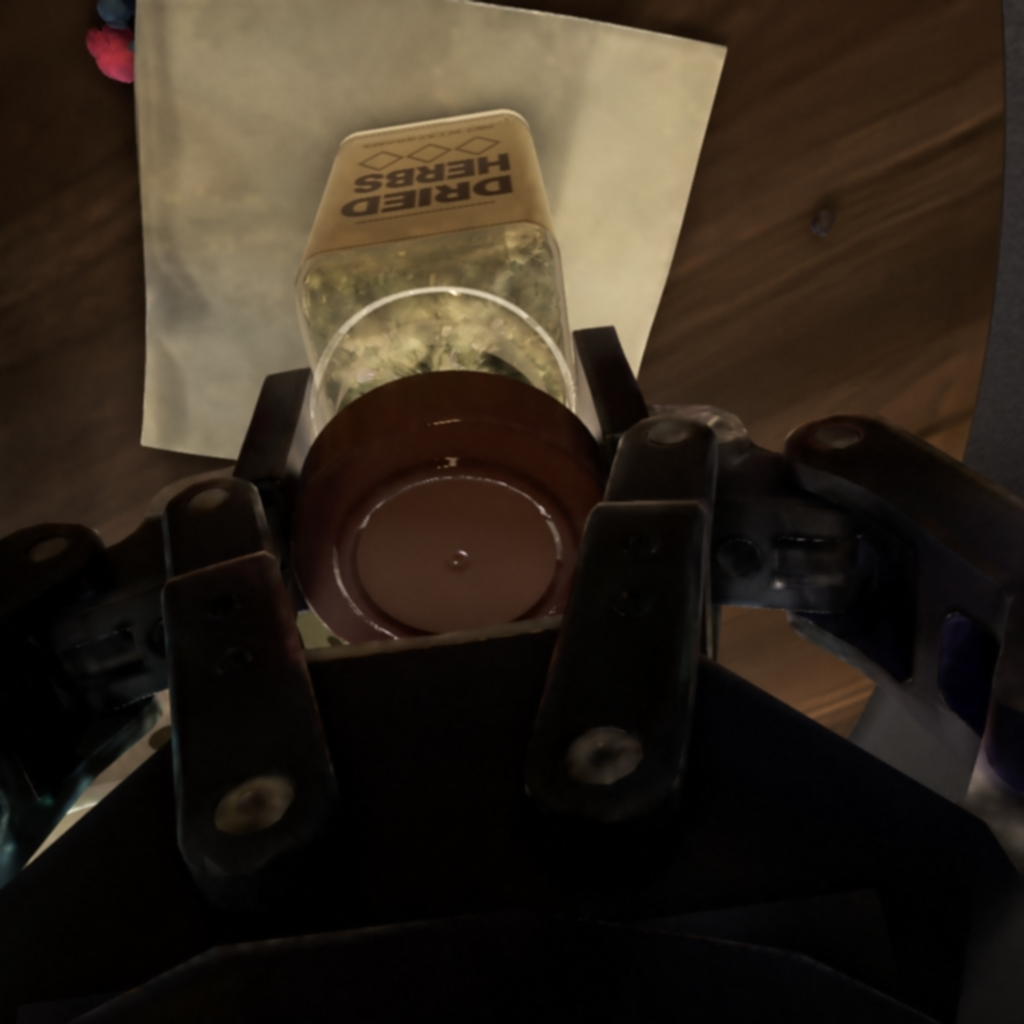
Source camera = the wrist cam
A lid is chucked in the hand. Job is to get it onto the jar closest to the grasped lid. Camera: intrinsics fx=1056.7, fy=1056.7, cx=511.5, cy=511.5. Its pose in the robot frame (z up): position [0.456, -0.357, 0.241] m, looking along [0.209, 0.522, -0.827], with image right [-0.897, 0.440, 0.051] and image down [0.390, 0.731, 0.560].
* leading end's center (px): (456, 506)
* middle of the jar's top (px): (444, 445)
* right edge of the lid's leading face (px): (610, 504)
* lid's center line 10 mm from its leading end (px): (457, 549)
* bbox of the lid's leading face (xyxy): [297, 369, 610, 621]
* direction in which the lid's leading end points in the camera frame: [-0.06, -0.59, 0.80]
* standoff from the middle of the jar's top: 5 mm
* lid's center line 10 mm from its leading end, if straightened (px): (456, 547)
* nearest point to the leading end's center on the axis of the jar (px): (443, 463)
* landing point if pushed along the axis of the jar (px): (455, 487)
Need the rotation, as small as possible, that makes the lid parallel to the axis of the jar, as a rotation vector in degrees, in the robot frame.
[2, 0, 0]
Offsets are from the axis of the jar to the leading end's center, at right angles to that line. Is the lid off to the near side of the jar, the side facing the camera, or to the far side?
far
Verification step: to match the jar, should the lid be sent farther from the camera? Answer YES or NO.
NO
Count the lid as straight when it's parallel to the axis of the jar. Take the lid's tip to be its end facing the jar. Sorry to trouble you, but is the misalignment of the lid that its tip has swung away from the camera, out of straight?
No
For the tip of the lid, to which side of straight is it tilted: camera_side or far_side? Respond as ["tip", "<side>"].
["tip", "camera_side"]
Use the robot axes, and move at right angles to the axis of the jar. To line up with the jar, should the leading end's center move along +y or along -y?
-y
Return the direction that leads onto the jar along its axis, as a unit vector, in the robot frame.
[0.00, 0.00, -1.00]
